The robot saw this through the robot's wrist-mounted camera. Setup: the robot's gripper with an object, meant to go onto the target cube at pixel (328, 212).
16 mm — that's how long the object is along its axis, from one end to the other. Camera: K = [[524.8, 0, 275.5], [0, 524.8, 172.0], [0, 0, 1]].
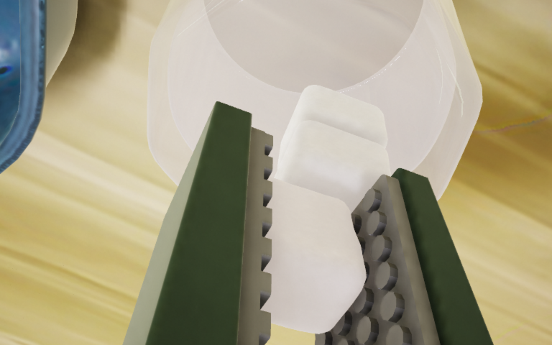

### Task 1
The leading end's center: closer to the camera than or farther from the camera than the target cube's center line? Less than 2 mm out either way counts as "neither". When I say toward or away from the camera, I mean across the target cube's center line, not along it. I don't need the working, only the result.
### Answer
closer
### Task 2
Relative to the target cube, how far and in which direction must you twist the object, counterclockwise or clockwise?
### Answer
Twist it 3° counterclockwise.
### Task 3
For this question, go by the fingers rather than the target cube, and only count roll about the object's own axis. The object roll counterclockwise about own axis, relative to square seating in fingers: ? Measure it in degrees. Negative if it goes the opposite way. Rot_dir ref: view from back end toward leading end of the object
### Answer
0
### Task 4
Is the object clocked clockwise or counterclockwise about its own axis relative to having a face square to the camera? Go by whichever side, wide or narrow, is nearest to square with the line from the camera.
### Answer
clockwise
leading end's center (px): [283, 213]
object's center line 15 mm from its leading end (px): [292, 291]
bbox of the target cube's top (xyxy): [265, 157, 396, 259]
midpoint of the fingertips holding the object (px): [291, 218]
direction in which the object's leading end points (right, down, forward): [-0.06, -0.55, 0.83]
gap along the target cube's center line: 4 mm
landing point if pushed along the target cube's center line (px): [285, 197]
